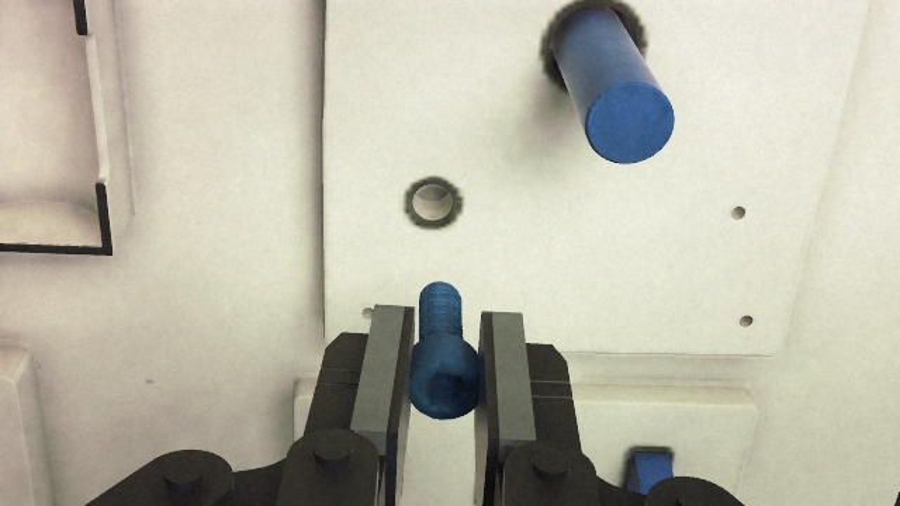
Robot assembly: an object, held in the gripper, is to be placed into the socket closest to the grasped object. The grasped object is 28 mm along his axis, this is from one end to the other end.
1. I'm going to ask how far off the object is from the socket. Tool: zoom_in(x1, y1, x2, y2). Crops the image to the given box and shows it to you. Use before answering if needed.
zoom_in(320, 120, 620, 420)
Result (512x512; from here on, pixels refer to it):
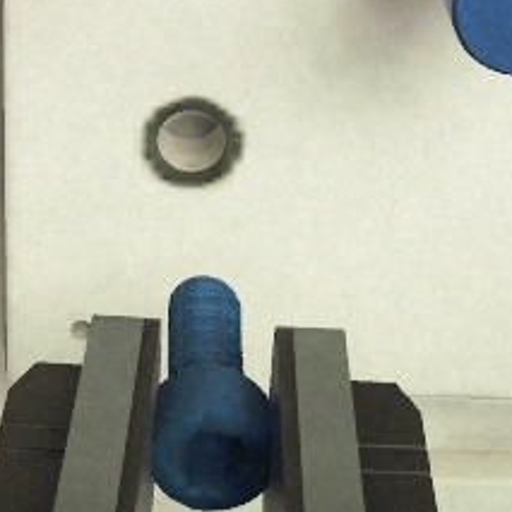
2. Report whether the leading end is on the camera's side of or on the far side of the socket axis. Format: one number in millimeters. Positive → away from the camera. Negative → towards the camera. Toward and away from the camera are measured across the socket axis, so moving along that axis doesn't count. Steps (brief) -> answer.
Leading end at [204, 306], socket at [191, 143]
Gap along the axis ≈ 44.4 mm
Pushed straight in, it lands at [191, 123]
Its miss has a component of 20.0 px towards the camera
Scale that way ≈ 6.87 px/mm
Offset = 20.0 / 6.87 = 2.9 mm
So: -2.9
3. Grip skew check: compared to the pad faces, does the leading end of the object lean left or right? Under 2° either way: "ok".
left
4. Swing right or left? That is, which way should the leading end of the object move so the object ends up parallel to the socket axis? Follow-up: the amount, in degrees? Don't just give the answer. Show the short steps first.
Leading end at [204, 306]
20 mm back along its center line: [210, 414]
If it were straight, that would be at [212, 413]
The difference has a component of 1.9 px left
At about 10.11 px/mm, that's 1.9 / 10.11 = 0.2 mm
Its back end leans asin(0.2 / 20) = 1° that way, so its leading end points right
So: 1° left
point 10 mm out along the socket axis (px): [194, 179]
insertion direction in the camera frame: [-0.04, -0.50, 0.87]
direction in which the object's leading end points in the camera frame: [-0.04, -0.50, 0.86]
